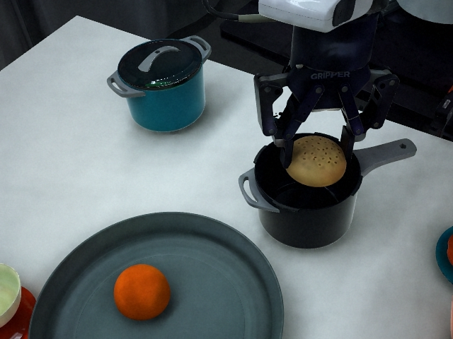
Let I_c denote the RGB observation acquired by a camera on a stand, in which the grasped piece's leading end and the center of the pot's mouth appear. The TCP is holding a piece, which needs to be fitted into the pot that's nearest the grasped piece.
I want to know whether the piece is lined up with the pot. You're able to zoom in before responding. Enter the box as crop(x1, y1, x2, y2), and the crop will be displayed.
crop(210, 60, 430, 280)
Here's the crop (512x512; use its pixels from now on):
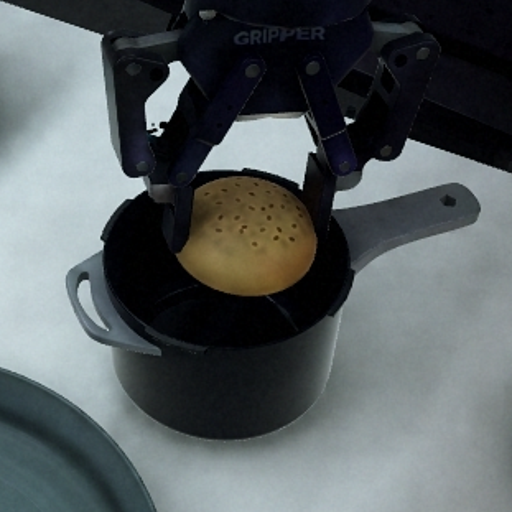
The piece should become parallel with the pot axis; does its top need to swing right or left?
Left
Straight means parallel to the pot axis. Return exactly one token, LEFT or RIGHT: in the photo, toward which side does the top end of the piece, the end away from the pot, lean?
RIGHT
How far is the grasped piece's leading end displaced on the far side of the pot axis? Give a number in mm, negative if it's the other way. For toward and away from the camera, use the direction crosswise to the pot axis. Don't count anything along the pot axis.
4.8
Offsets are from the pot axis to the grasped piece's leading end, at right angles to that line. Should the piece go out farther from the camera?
No
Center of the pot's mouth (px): [225, 255]
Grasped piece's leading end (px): [243, 242]
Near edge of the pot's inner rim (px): [219, 349]
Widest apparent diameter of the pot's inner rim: 240 px
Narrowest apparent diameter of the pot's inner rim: 175 px
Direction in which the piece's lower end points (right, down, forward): [-0.03, 0.68, 0.73]
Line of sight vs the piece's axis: 45°
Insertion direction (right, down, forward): [0.07, 0.67, 0.73]
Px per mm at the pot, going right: 2.2
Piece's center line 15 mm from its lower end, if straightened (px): [244, 220]
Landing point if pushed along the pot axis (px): [242, 248]
